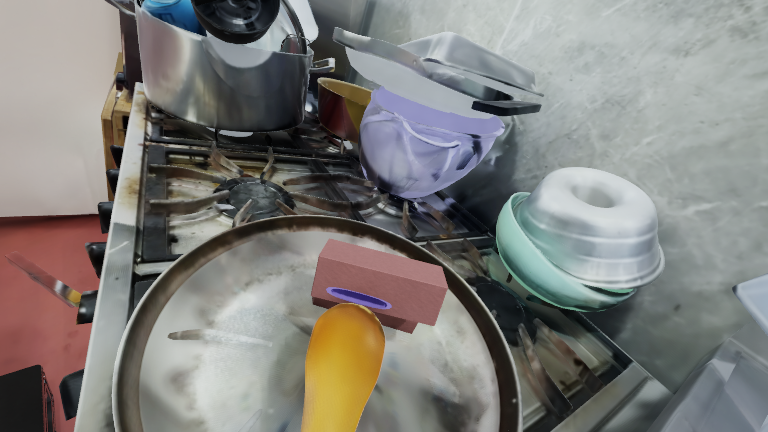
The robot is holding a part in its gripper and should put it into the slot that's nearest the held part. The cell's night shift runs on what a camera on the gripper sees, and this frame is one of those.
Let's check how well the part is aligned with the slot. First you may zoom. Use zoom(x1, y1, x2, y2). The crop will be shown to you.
zoom(280, 232, 480, 432)
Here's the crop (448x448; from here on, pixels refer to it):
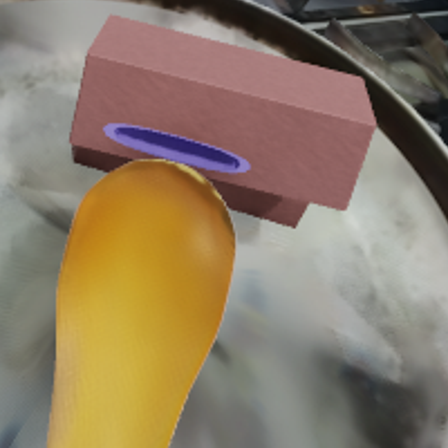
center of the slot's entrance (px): [176, 148]
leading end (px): [172, 164]
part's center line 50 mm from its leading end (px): [143, 288]
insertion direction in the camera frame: [0.05, -0.29, 0.96]
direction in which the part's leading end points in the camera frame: [0.06, -0.35, 0.94]
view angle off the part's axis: 37°
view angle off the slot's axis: 32°
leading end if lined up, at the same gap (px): [175, 155]
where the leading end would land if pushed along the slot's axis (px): [174, 157]
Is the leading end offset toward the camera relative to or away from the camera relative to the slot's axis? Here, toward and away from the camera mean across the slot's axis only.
away
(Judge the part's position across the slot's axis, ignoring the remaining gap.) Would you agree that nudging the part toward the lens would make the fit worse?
No
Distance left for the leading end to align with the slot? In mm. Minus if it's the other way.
0
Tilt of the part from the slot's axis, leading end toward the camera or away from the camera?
toward
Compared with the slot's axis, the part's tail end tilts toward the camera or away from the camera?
away
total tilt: 4°
